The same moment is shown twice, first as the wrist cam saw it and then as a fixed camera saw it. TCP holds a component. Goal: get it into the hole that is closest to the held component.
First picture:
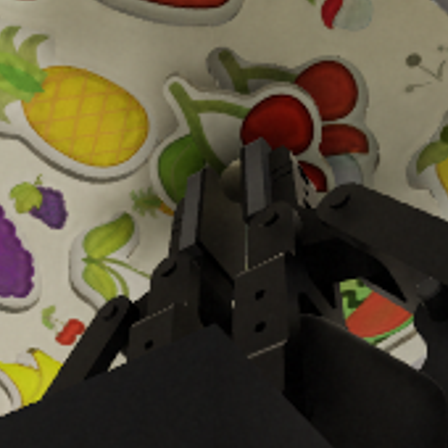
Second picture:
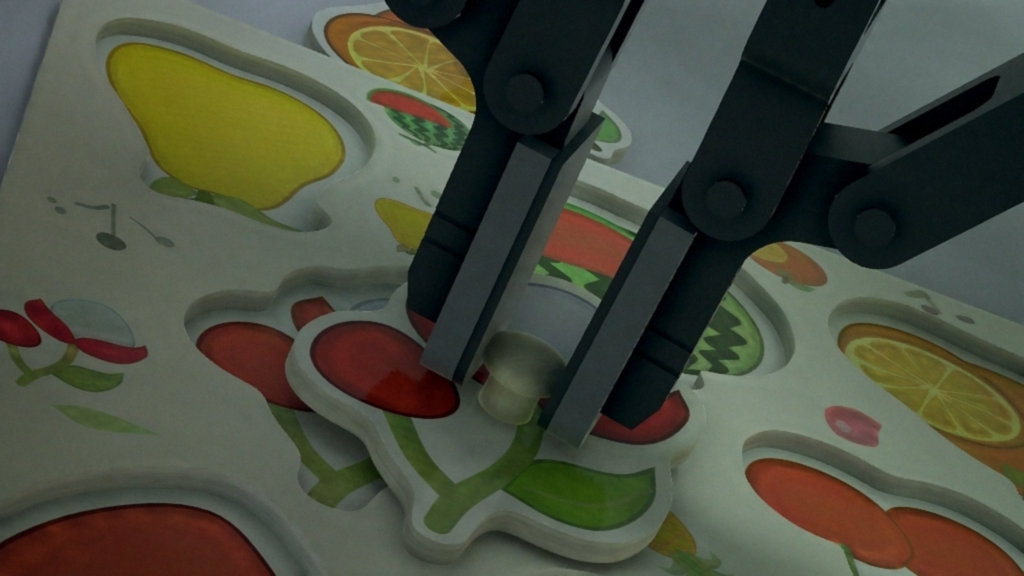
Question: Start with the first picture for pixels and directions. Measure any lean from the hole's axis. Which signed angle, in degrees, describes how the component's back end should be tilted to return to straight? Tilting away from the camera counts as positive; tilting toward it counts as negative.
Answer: +3.6°

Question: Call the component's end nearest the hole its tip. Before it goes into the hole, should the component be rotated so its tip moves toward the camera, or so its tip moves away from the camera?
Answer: It should be rotated so its tip moves toward the camera.

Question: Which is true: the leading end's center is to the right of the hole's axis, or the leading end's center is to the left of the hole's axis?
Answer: left

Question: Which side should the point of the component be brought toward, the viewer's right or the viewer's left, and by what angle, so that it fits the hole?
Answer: The viewer's left, 2.1°

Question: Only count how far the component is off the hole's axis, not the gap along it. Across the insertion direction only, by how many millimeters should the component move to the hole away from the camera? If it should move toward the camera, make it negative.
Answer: -5.8 mm

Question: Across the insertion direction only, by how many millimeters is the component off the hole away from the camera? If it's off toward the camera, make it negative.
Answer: +5.8 mm
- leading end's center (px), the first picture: [243, 174]
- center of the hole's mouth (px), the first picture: [287, 148]
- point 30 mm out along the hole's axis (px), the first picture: [294, 206]
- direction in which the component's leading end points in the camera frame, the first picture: [0.00, -0.55, 0.84]
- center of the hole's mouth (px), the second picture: [411, 387]
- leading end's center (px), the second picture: [510, 421]
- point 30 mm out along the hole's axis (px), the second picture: [493, 214]
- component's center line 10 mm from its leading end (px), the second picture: [538, 367]
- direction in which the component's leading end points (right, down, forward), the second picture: [-0.38, 0.79, 0.49]
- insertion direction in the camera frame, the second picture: [-0.40, 0.81, 0.42]
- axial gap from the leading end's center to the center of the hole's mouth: 3.6 mm
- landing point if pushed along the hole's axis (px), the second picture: [500, 441]
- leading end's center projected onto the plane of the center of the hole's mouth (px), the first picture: [243, 167]
